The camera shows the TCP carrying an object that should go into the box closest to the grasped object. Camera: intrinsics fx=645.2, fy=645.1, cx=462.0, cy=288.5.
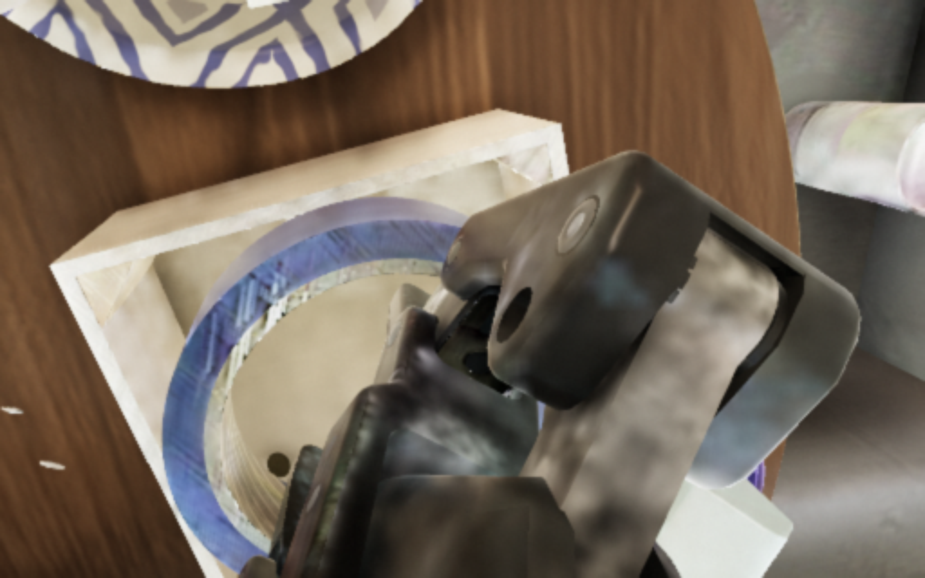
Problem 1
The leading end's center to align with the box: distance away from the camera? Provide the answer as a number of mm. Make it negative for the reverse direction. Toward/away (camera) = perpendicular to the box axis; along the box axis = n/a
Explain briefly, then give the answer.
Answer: Leading end at (384, 383), box at (387, 407)
Gap along the axis ≈ 14.3 mm
Pushed straight in, it lands at (378, 360)
Its miss has a component of 47.8 px towards the camera
Scale that way ≈ 3.13 px/mm
Offset = 47.8 / 3.13 = 15.3 mm
Answer: 15.3
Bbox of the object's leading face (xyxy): [181, 196, 558, 538]
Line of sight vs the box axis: 30°
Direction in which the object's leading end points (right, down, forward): [-0.24, -0.32, 0.92]
